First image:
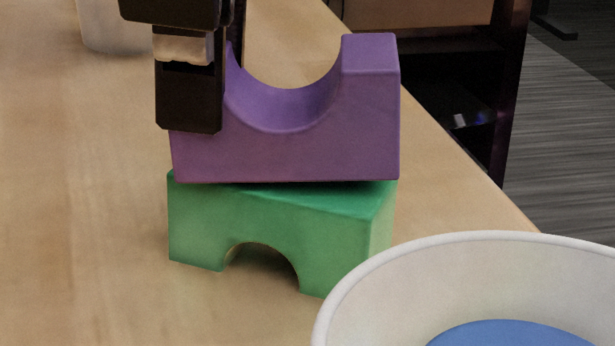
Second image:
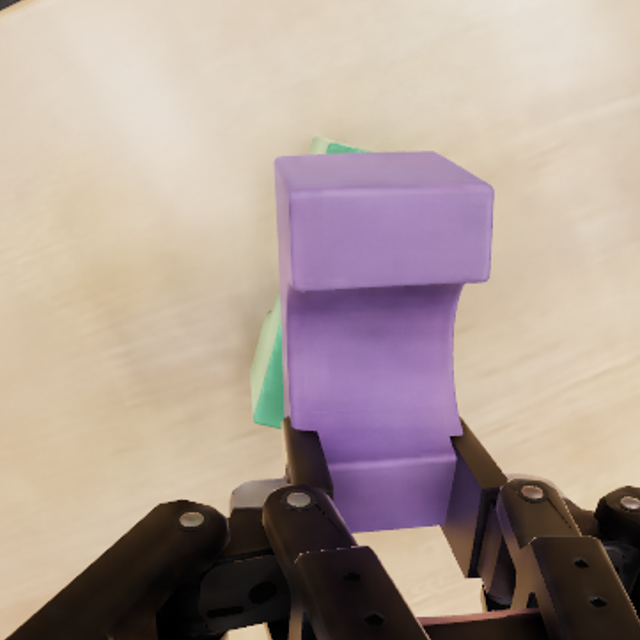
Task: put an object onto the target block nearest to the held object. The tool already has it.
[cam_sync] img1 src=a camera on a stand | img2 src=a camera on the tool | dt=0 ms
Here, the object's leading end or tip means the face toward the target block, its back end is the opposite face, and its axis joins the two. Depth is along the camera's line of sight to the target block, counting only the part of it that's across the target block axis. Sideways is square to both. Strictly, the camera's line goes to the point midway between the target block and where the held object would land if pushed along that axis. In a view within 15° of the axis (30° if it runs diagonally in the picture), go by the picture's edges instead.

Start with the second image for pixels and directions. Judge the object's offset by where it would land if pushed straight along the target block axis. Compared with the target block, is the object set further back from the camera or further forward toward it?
Further forward

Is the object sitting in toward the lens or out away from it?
in

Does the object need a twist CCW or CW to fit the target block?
It needs a 17° twist CW.

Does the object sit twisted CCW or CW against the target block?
It sits twisted 17° CCW.

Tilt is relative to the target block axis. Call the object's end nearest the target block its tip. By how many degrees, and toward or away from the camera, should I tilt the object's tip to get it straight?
5 degrees, away from the camera.
